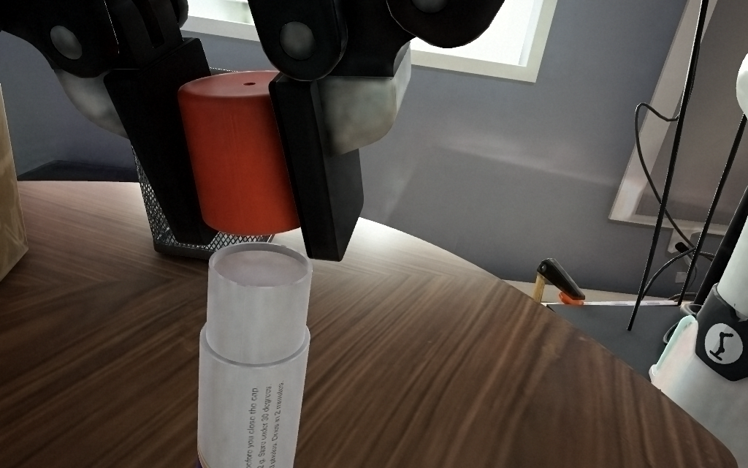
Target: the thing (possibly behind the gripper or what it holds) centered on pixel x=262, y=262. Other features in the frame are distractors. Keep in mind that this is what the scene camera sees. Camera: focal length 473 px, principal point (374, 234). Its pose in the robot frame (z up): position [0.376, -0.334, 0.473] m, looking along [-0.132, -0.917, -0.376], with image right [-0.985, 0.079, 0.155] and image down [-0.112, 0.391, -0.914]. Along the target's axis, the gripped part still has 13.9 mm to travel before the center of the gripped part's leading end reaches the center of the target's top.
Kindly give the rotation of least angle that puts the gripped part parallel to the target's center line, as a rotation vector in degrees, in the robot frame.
[6, -10, 0]

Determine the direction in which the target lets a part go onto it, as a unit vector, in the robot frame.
[0.00, 0.00, -1.00]

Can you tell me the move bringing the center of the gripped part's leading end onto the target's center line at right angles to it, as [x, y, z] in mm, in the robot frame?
[0.1, -0.3, 0.0]

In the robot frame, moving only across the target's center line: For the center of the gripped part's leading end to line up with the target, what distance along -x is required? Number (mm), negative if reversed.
-0.1

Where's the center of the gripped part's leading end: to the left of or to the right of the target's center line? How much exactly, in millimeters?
0.1 mm right

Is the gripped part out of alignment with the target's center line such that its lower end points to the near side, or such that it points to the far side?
far side

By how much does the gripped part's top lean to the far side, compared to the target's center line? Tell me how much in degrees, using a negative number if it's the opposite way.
-5.1
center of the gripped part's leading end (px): (266, 206)
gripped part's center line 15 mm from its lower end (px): (257, 138)
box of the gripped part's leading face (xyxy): [202, 182, 328, 236]
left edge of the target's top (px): (208, 259)
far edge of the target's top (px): (263, 241)
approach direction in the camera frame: [-0.15, 0.91, 0.38]
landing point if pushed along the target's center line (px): (262, 263)
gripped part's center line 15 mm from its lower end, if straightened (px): (271, 137)
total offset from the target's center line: 0.4 mm
